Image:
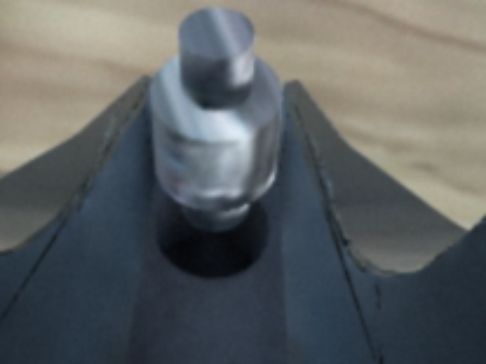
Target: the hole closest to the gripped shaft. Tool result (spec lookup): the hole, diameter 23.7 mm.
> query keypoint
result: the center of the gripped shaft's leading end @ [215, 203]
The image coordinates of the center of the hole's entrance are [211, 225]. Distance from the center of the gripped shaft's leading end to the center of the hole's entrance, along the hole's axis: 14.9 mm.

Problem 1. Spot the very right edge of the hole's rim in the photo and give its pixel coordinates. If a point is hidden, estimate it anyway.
[269, 231]
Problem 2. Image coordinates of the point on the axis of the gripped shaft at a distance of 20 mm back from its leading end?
[216, 131]
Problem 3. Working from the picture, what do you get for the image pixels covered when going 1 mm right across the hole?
4.9
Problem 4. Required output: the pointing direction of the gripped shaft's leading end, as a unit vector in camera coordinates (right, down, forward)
[-0.03, 0.76, 0.65]
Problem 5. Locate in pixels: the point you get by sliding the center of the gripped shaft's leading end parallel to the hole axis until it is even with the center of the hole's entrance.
[211, 246]
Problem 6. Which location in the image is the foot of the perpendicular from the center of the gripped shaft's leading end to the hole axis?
[216, 182]
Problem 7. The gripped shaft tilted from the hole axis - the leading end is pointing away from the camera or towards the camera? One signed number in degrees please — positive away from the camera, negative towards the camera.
-2
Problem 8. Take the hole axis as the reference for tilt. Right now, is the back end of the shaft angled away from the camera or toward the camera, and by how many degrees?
Away from the camera, 2 degrees
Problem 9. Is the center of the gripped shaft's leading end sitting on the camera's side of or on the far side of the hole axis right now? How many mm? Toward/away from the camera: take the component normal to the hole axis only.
4.8 mm to the camera's side
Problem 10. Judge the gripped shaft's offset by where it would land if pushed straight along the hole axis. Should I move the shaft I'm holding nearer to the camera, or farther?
I should move it farther.
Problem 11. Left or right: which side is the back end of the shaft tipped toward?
Left
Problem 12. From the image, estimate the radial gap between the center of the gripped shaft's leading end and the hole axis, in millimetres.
4.8
